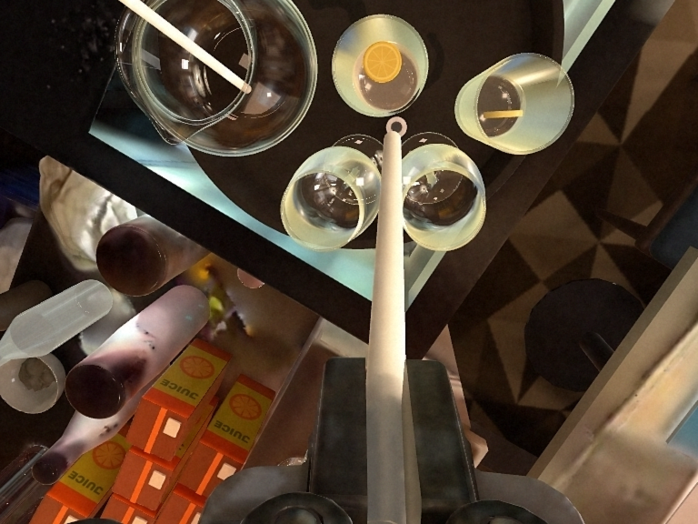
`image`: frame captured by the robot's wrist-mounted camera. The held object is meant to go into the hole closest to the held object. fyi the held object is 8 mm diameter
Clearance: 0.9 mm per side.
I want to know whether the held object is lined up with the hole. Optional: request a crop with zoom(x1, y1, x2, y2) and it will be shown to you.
zoom(360, 90, 460, 190)
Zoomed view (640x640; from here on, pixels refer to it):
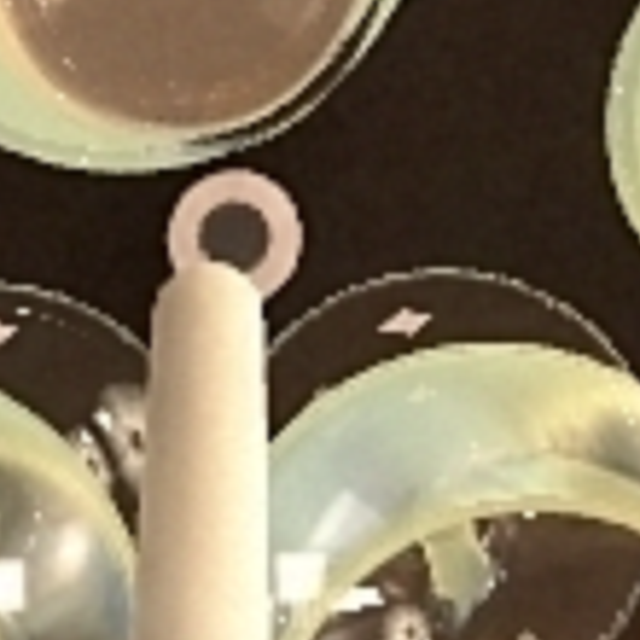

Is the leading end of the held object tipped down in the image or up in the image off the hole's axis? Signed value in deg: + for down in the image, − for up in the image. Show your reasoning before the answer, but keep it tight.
Leading end at (208, 316)
50 mm back along its center line: (201, 553)
If it were straight, that would be at (196, 351)
The difference has a component of 204.3 px down in the image
At about 16.87 px/mm, that's 204.3 / 16.87 = 12.1 mm
Its tail end leans asin(12.1 / 50) = 14° that way, so its leading end points up in the image
Answer: -14
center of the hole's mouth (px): (233, 239)
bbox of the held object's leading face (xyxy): [154, 263, 262, 368]
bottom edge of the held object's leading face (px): (207, 369)
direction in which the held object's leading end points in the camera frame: [0.08, -0.49, 0.87]
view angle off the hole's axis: 1°
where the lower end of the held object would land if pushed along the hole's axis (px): (229, 251)
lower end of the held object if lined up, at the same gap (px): (216, 294)
